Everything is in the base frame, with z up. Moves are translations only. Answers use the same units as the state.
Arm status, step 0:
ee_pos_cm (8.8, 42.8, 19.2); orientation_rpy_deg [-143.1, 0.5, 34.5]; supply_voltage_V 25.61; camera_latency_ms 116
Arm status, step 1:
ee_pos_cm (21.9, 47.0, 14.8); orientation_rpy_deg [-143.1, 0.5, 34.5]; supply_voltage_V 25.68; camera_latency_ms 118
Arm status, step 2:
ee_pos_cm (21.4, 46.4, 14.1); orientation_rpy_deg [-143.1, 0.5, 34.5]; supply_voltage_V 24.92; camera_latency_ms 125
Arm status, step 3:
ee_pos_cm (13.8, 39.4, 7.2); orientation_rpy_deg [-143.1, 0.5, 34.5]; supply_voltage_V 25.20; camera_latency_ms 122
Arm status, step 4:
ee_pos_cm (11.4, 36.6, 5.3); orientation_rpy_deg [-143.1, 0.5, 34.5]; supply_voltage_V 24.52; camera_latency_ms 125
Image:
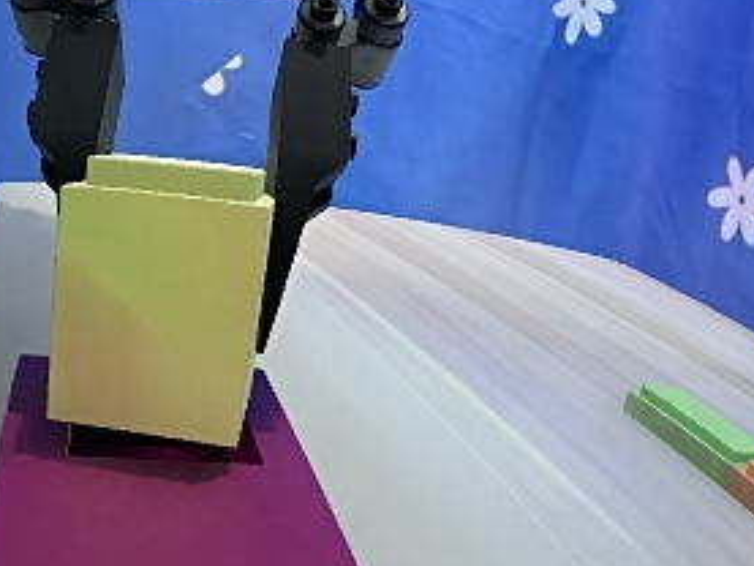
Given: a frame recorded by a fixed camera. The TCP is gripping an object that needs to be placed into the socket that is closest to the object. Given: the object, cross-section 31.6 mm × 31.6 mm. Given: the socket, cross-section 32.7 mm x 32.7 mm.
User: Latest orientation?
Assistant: [-143.1, 0.5, 34.5]
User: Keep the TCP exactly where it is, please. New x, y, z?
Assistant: (11.4, 36.6, 5.3)
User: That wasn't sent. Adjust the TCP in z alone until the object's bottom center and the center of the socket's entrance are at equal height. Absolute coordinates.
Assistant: (11.4, 36.6, 5.0)
